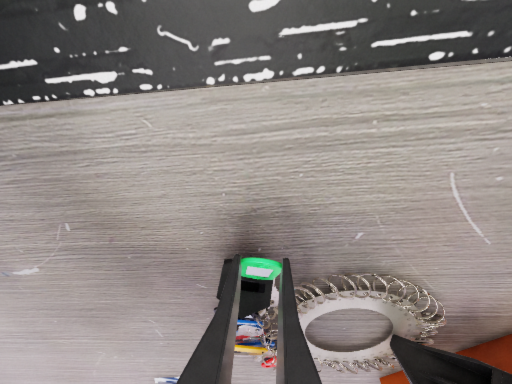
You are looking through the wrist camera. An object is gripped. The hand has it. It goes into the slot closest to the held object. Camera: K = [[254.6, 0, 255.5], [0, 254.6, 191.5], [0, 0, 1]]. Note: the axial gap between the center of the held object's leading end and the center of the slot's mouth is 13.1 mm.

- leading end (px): (255, 276)
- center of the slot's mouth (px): (246, 285)
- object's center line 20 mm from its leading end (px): (258, 271)
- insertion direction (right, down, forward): [-0.13, 0.34, 0.93]
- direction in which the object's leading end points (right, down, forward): [-0.08, 0.45, 0.89]
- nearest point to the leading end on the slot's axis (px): (247, 285)
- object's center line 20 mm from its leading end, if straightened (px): (260, 275)
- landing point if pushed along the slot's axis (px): (253, 277)
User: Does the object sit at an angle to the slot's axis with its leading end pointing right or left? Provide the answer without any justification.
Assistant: right
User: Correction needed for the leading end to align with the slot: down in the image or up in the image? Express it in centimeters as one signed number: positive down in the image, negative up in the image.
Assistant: +0.52
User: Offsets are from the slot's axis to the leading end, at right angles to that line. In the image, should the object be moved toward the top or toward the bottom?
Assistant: Bottom
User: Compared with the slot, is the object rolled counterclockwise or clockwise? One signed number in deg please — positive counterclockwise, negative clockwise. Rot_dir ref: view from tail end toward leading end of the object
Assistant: +2
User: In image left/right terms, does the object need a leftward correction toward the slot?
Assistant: Yes
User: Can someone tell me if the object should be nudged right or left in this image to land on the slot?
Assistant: It should be nudged left.
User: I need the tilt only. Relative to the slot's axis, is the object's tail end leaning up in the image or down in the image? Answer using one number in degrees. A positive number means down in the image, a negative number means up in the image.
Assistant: -7
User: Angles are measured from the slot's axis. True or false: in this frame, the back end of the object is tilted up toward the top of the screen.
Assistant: True
